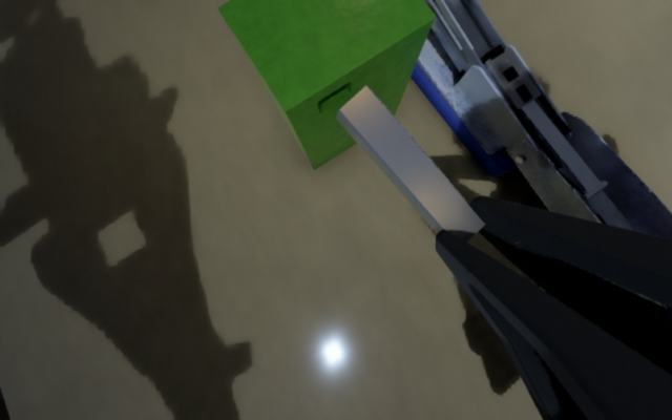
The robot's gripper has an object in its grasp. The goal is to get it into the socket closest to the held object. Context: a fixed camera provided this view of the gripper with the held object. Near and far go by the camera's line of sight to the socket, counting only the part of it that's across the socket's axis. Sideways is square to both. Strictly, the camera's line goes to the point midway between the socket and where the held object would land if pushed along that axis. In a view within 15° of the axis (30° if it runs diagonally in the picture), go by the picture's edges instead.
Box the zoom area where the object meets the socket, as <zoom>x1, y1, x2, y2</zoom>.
<zoom>210, 20, 430, 240</zoom>
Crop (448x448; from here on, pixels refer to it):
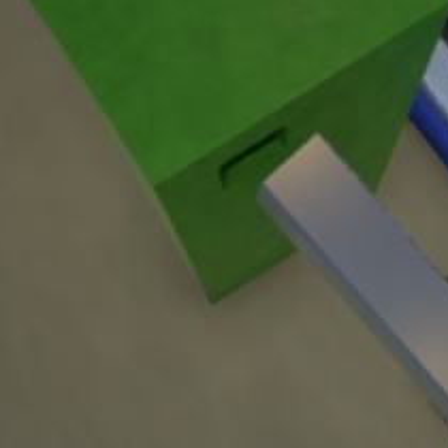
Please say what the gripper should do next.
Swing the object's rear end 6 degrees left and 12 degrees closer to the camera, pivoting on its leading end. Move the object 3 mm left and 4 mm farther from the camera. Then push it straight in.
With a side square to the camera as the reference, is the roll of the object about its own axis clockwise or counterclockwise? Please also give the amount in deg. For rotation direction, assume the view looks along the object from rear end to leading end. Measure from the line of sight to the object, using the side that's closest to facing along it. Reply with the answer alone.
21 degrees clockwise
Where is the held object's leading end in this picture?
[287, 166]
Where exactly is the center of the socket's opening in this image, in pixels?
[253, 158]
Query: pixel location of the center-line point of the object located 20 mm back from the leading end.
[378, 271]
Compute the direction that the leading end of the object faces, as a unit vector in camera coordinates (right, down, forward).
[-0.67, -0.74, -0.07]
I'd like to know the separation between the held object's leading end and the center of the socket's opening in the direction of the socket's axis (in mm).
7
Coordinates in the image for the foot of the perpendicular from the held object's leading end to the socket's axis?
[276, 191]
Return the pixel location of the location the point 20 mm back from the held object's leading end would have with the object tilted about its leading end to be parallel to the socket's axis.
[365, 280]
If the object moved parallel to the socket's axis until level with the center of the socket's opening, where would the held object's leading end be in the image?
[262, 131]
